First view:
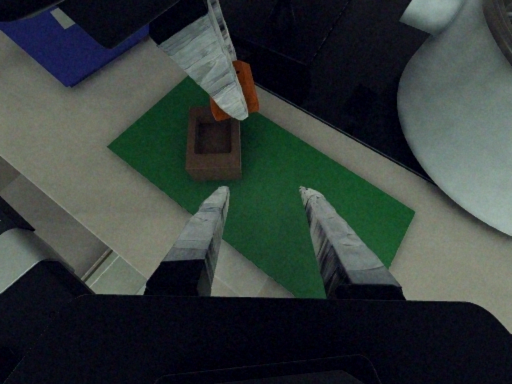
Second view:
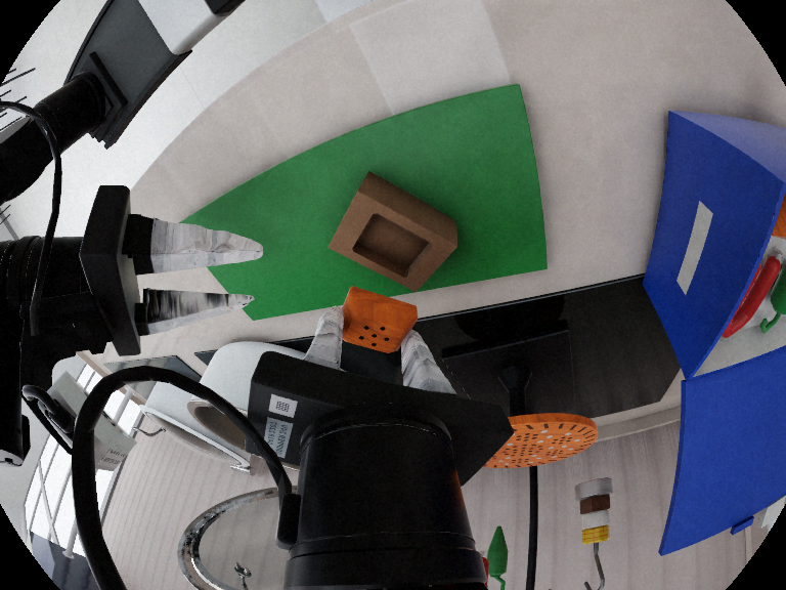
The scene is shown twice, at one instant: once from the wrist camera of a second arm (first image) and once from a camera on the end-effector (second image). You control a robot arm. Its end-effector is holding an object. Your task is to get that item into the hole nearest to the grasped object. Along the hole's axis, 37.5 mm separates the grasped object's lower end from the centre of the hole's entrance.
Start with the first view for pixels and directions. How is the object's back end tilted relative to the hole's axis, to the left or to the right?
left
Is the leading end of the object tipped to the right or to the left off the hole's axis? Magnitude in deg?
right, 9 deg
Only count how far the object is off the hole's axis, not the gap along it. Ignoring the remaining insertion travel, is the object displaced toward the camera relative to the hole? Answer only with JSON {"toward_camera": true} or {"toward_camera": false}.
{"toward_camera": false}
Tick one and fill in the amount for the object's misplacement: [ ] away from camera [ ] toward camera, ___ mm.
Away from camera, 4.0 mm
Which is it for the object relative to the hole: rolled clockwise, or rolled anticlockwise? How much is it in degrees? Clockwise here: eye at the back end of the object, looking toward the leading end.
anticlockwise, 7 deg
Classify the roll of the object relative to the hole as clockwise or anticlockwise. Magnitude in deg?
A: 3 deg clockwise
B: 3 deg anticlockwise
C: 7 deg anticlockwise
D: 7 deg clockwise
C
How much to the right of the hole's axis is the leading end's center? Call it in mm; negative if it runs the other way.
26.2
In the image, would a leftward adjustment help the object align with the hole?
Yes
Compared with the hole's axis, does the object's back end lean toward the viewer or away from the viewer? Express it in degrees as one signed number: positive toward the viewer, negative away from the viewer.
-6
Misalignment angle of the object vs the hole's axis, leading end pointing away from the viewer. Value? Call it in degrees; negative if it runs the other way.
-6
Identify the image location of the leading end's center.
(234, 98)
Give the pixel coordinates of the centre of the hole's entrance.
(213, 134)
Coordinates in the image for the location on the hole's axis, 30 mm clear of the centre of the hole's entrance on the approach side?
(206, 113)
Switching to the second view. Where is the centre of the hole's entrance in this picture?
(391, 247)
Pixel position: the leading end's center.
(375, 314)
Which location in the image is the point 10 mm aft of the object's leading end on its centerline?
(374, 325)
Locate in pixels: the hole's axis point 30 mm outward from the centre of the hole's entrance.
(383, 277)
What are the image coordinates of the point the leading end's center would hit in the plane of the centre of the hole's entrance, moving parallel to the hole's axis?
(385, 275)
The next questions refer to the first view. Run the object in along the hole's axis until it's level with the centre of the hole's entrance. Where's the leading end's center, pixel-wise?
(237, 126)
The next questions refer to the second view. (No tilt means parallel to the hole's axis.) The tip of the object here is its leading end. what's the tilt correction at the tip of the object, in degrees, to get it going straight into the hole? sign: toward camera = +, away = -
+8°
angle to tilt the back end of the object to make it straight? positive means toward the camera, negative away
-8°
